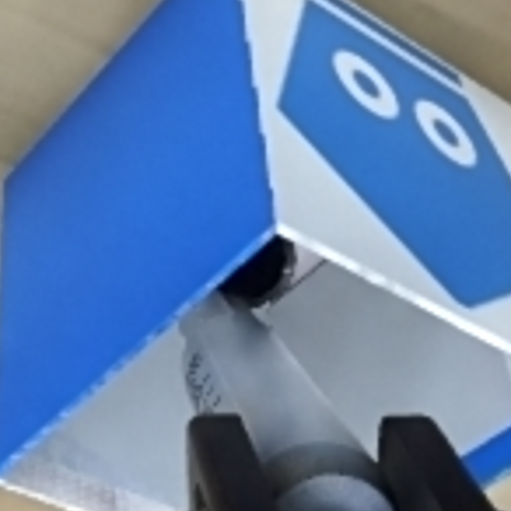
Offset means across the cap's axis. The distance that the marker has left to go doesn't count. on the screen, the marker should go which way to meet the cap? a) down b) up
b
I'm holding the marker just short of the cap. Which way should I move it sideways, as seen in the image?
Right.
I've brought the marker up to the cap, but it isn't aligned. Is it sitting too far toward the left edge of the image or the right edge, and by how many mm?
The left edge, 7.0 mm
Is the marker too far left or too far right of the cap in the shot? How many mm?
Left, 7.0 mm
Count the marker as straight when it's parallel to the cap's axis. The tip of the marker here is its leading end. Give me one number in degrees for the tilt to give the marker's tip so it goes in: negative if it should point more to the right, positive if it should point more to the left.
-2°
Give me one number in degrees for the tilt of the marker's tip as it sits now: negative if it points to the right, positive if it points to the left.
+2°
